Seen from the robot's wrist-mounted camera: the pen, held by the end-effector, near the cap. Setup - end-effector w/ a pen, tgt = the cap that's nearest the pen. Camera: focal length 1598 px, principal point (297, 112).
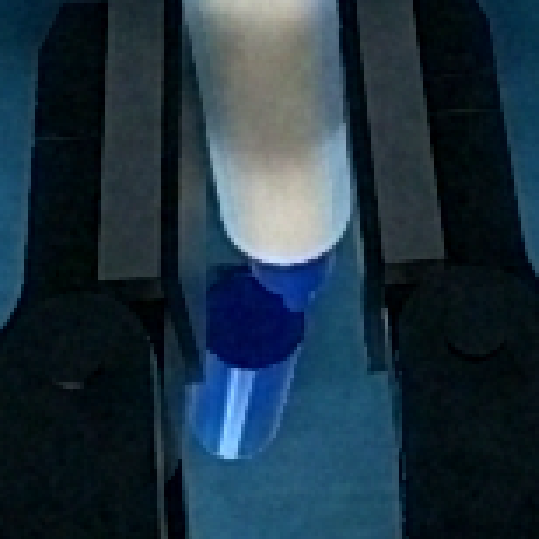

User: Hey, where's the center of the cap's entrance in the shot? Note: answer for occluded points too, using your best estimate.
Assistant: (251, 319)

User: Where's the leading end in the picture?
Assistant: (297, 296)

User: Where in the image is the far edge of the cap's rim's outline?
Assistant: (259, 275)

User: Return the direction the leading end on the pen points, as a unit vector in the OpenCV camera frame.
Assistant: [0.05, 0.55, 0.83]

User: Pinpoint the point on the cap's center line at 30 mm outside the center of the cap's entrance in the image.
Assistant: (271, 197)

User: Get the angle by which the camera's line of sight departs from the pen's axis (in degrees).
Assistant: 27

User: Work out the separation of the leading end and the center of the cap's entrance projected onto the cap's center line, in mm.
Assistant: 6.5

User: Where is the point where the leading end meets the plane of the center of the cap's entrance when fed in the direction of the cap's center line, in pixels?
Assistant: (292, 320)

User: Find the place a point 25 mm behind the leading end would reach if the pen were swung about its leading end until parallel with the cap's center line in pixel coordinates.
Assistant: (319, 191)

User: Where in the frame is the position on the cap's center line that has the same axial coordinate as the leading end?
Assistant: (255, 295)

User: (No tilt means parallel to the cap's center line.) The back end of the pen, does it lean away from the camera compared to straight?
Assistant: No

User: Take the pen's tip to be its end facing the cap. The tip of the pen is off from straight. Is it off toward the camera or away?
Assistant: away

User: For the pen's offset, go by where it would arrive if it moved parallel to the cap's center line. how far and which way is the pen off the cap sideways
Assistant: 5.2 mm right

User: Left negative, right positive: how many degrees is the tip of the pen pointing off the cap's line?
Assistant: 9°
